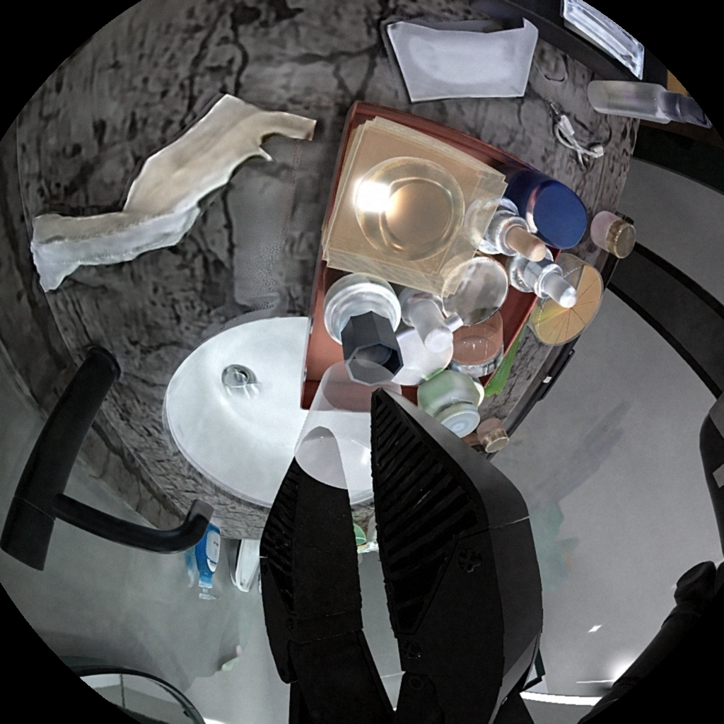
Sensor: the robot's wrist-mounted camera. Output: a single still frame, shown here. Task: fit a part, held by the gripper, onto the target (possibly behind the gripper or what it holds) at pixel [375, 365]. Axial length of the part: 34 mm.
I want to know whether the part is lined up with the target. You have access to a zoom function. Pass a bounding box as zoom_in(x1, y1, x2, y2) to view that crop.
zoom_in(230, 300, 460, 530)
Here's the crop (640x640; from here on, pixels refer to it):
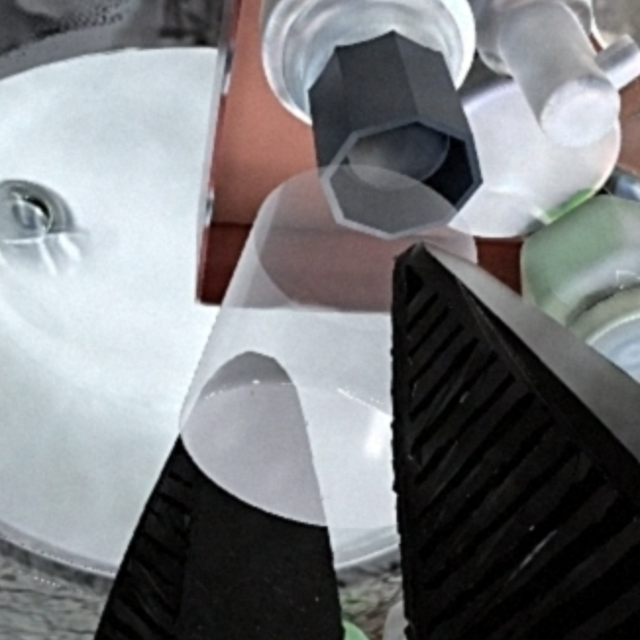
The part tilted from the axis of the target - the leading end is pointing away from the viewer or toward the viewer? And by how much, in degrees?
6° away
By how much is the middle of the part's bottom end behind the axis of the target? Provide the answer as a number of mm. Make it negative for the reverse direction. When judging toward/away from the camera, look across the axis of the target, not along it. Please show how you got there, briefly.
Leading end at (363, 255), target at (403, 181)
Gap along the axis ≈ 15.9 mm
Pushed straight on, it lands at (350, 179)
Its miss has a component of 13.1 px toward the viewer
Scale that way ≈ 4.8 px/mm
Offset = 13.1 / 4.8 = 2.7 mm
Answer: -2.7
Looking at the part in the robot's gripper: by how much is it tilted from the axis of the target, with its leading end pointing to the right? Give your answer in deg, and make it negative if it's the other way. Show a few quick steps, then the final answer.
Leading end at (363, 255)
30 mm back along its center line: (320, 435)
If it were straight, that would be at (397, 443)
The difference has a component of 72.8 px to the left
At about 8.75 px/mm, that's 72.8 / 8.75 = 8.3 mm
Its tail end leans asin(8.3 / 30) = 16° that way, so its leading end points to the right
Answer: 16
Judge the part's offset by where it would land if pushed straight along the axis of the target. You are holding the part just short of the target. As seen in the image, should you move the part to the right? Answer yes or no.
Yes
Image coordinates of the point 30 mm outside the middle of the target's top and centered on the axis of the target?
(441, 335)
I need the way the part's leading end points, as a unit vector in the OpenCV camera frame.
[0.16, -0.61, 0.78]
